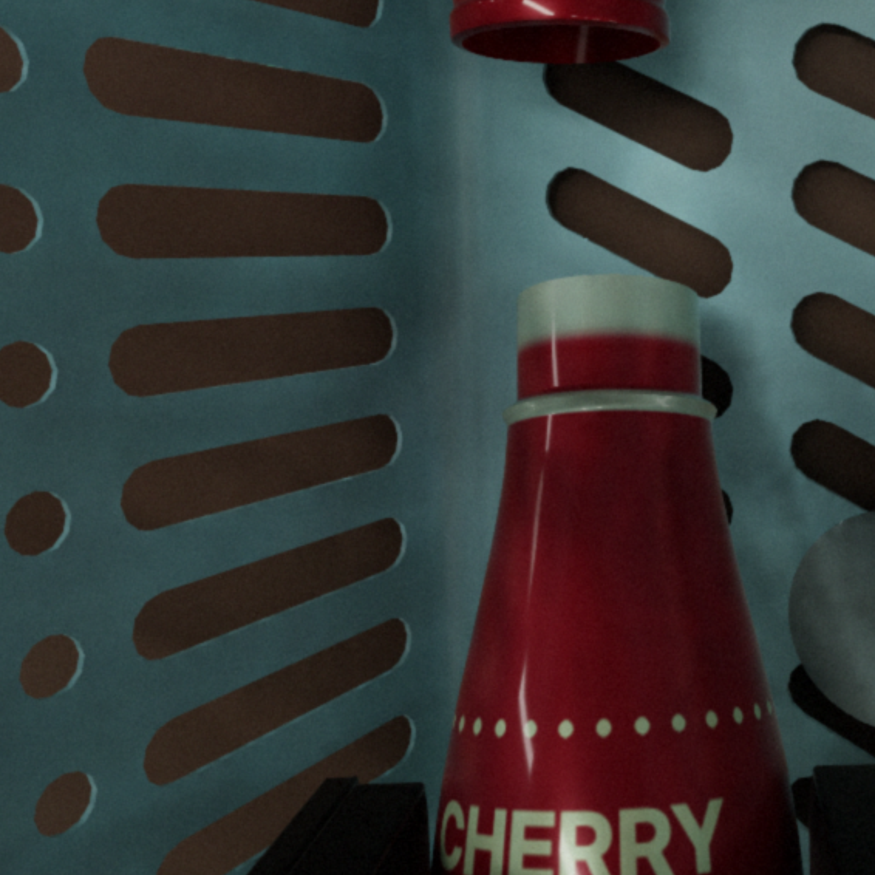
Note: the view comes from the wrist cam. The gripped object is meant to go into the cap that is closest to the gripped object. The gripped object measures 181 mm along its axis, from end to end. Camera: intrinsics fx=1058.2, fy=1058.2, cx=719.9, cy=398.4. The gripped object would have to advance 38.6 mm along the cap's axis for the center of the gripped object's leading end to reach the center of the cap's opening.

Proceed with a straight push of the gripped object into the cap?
No. Tilt the gripped object's tail end 18.4 deg away from the viewer, pivoting on its leading end. Shift the gripped object 5 mm to the left and 4 mm toward the viewer. Then push it straight in.

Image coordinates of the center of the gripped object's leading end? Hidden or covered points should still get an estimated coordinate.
(608, 301)

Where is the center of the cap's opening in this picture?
(562, 45)

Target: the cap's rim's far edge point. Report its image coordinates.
(564, 63)

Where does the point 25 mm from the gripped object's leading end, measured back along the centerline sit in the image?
(611, 457)

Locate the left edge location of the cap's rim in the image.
(462, 45)

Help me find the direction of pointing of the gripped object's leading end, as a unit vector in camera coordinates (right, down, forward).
[-0.04, -0.98, 0.18]

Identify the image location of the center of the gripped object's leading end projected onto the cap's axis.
(573, 303)

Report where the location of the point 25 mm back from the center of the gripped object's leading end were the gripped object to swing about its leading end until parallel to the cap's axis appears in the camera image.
(614, 455)

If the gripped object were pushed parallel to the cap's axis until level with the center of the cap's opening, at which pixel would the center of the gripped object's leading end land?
(598, 50)
